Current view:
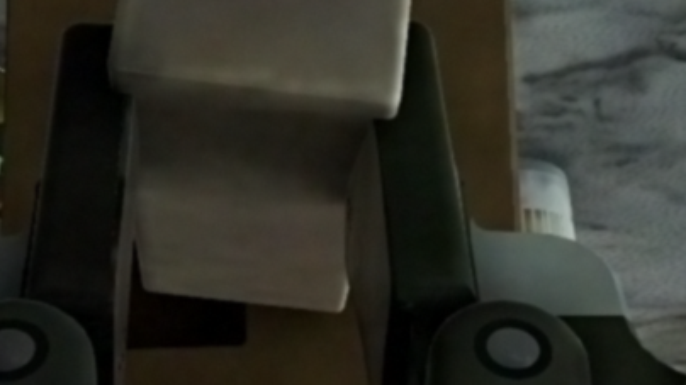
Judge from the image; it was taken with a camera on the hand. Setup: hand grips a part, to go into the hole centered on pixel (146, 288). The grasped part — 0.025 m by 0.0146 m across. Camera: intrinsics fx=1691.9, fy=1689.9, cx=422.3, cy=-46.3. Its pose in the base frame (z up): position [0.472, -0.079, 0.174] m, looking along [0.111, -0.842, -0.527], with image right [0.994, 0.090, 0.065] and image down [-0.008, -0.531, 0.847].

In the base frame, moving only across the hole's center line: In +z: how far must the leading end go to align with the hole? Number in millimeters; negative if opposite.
+4
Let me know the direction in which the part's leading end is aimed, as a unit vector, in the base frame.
[-0.01, -0.99, -0.12]
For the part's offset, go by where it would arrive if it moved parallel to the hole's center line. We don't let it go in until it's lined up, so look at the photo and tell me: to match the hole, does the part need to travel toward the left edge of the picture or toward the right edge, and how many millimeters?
Toward the left edge, 13 mm
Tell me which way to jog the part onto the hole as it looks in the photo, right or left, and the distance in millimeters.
Left, 13 millimeters
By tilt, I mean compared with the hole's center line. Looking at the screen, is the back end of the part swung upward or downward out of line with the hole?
upward
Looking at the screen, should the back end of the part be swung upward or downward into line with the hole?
downward
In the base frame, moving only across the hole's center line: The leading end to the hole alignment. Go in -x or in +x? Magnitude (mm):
14 mm -x
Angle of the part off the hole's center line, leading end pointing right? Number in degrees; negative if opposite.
-0.3
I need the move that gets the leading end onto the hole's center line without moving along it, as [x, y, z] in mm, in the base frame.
[-13.6, -1.2, 3.8]
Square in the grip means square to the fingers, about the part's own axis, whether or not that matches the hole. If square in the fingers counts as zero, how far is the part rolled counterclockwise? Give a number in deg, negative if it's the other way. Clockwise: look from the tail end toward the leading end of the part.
-7.0
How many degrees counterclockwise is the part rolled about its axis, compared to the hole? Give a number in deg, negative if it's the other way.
-8.2
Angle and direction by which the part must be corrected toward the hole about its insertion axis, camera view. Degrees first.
8.2° counterclockwise
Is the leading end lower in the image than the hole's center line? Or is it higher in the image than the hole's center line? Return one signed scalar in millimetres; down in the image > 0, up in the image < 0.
-4
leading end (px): (250, 246)
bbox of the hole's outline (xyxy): [44, 225, 246, 352]
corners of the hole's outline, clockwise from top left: (47, 230), (245, 225), (246, 345), (44, 352)
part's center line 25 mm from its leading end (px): (253, 186)
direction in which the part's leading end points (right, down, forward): [-0.11, 0.43, 0.90]
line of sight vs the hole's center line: 4.3°
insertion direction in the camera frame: [-0.11, 0.25, 0.96]
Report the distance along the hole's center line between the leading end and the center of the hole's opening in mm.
Can't tell exactly from nearly end-on: about 0 to 21 mm. A side view would help.
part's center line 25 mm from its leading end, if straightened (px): (251, 229)
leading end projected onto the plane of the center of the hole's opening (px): (249, 254)
